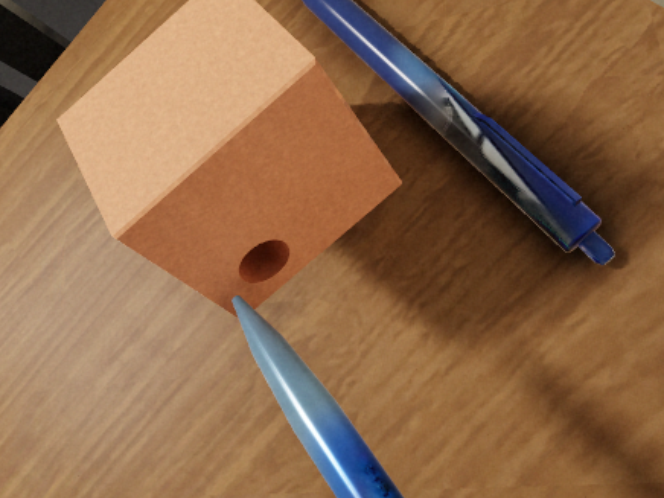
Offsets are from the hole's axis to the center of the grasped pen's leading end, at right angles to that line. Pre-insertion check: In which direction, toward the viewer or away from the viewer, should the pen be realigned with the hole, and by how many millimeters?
Toward the viewer, 2 mm
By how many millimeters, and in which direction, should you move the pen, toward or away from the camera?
2 mm toward the camera
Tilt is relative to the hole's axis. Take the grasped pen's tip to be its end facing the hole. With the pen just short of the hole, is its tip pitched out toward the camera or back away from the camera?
Out toward the camera
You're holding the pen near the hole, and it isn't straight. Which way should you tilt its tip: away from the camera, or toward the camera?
away
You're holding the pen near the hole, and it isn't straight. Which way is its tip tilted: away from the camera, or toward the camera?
toward
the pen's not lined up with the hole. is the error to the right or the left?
to the left
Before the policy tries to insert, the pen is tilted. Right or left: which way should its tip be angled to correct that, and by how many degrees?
Right, 2 degrees
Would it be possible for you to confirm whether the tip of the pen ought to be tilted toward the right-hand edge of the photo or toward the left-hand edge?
It ought to be tilted toward the right-hand edge.
